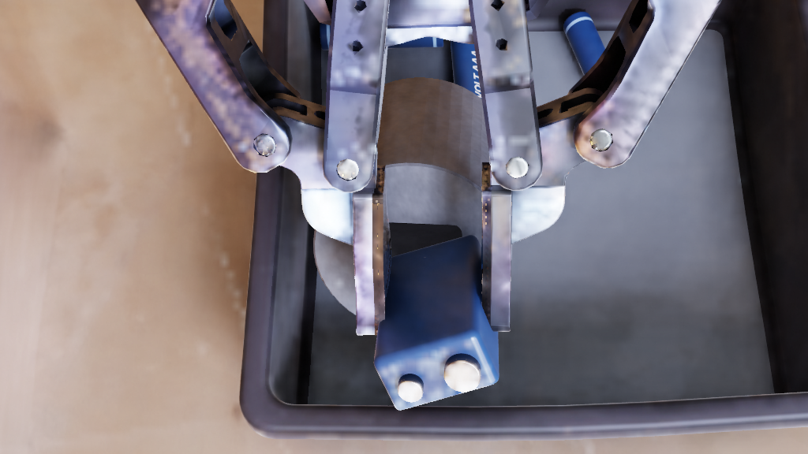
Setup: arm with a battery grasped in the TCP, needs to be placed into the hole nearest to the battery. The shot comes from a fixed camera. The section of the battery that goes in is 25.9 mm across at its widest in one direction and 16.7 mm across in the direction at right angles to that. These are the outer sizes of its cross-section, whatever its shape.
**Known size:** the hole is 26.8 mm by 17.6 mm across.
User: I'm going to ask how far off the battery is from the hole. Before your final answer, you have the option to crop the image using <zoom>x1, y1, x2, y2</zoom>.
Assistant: <zoom>300, 144, 610, 454</zoom>
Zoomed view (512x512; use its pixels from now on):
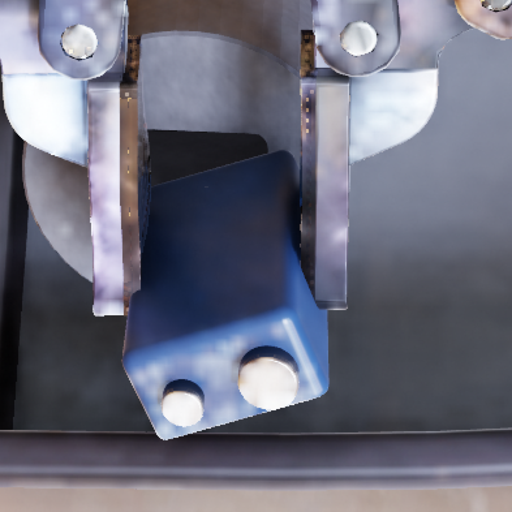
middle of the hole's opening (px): [185, 178]
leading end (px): [234, 205]
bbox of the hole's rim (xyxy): [100, 127, 270, 227]
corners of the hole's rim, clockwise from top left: [100, 127], [270, 132], [268, 227], [102, 222]
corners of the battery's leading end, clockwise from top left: [142, 183], [292, 141], [325, 226], [178, 267]
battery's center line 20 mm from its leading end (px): [231, 276]
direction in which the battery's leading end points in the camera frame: [0.05, -0.50, 0.86]
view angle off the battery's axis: 32 degrees
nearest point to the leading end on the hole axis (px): [183, 193]
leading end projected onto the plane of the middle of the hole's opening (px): [235, 190]
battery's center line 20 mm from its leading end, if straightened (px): [229, 277]

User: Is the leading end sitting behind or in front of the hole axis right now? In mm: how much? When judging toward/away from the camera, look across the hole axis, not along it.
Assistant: 1.4 mm behind

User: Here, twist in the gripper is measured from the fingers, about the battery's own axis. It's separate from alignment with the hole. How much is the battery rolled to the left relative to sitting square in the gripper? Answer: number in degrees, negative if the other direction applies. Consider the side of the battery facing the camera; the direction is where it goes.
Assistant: 18

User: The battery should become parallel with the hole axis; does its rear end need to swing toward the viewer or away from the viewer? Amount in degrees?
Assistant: 1 degree away

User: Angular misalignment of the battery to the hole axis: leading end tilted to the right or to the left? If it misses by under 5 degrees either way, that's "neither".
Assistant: neither

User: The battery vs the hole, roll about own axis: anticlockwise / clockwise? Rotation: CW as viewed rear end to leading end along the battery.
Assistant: anticlockwise

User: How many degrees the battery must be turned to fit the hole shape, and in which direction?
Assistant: 20° clockwise

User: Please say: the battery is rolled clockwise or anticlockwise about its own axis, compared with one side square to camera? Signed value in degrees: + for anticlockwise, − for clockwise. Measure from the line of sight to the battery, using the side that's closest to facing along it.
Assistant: 21
